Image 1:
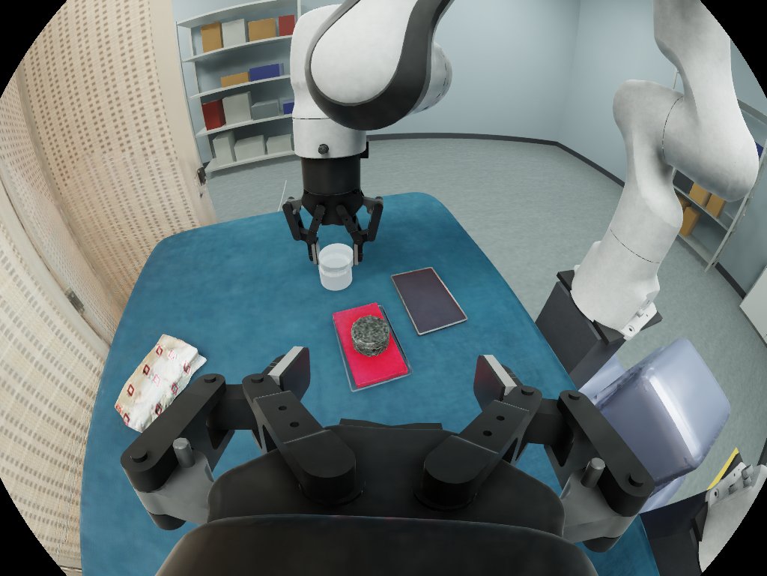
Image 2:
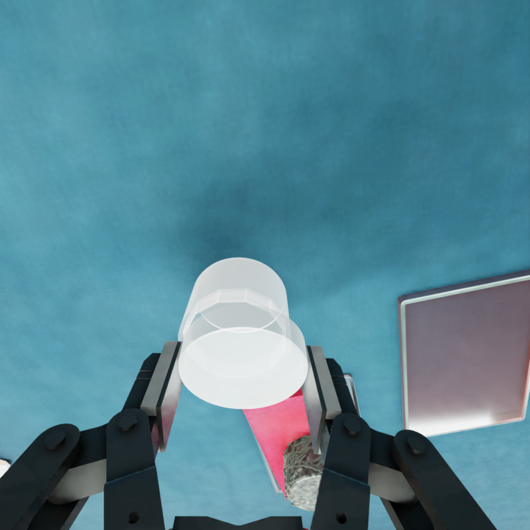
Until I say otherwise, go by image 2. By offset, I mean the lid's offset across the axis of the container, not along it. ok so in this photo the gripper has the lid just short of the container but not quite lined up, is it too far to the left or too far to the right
too far to the right

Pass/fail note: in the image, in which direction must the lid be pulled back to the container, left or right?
Left

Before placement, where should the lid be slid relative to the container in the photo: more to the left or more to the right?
It should be slid more to the left.

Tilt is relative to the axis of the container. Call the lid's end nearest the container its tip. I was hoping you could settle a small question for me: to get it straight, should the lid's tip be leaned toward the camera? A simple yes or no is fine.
No
